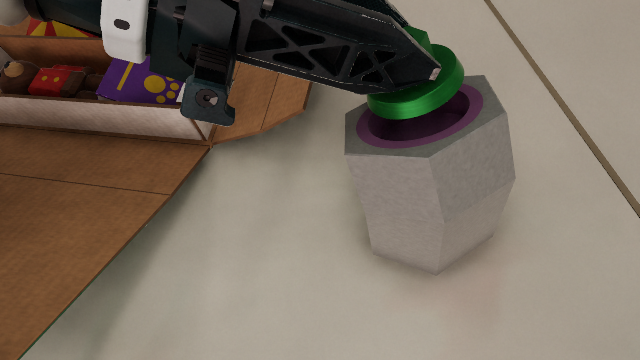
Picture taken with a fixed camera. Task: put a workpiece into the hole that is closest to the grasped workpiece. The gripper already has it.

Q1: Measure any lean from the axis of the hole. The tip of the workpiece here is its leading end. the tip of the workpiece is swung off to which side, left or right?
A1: right

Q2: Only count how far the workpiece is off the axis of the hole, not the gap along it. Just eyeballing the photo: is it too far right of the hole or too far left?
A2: It's too far right.

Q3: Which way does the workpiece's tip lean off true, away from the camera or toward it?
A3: Away

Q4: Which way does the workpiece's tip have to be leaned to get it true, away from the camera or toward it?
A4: Toward

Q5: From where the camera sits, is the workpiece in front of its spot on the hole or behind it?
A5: behind
